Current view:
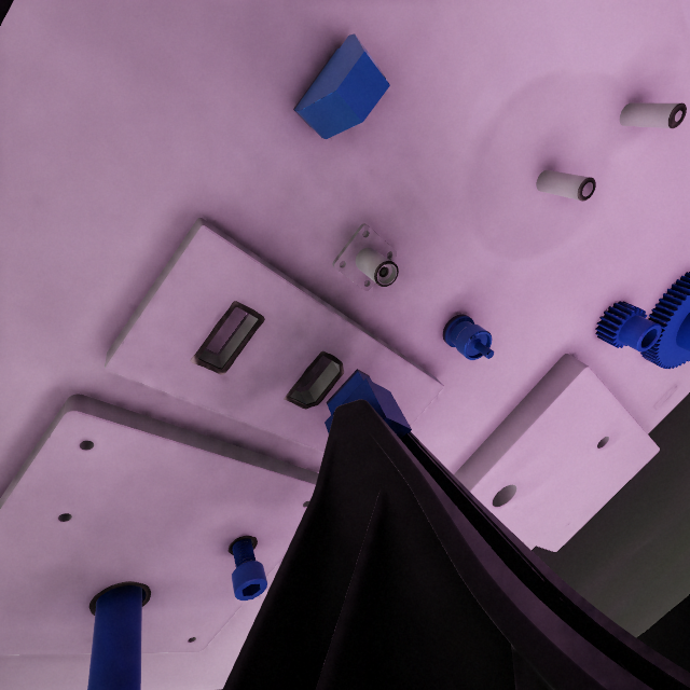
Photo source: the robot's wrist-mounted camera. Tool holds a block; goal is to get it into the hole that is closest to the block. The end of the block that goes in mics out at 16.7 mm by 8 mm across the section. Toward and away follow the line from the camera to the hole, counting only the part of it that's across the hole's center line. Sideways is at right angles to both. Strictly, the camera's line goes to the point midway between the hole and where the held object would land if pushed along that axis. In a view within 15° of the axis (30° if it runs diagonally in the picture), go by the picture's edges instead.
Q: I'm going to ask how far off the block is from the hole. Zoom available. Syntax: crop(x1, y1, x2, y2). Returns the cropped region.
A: crop(220, 280, 380, 440)
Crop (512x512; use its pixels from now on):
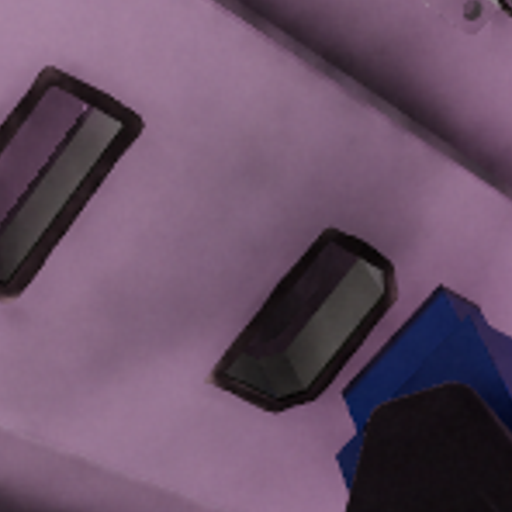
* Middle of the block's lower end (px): (415, 351)
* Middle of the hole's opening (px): (311, 327)
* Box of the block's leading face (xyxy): [346, 284, 478, 406]
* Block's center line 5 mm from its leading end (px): (429, 382)
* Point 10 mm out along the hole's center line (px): (342, 378)
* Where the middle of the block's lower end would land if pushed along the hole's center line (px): (383, 305)
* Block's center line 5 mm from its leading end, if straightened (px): (434, 378)
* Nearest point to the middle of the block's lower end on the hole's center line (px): (340, 375)
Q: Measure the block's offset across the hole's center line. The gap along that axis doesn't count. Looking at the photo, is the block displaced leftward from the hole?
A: No
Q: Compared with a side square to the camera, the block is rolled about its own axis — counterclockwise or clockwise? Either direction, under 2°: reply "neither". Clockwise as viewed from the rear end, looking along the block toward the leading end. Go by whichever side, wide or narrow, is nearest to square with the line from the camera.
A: Counterclockwise
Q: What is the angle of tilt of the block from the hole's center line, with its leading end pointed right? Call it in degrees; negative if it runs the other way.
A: 7.0
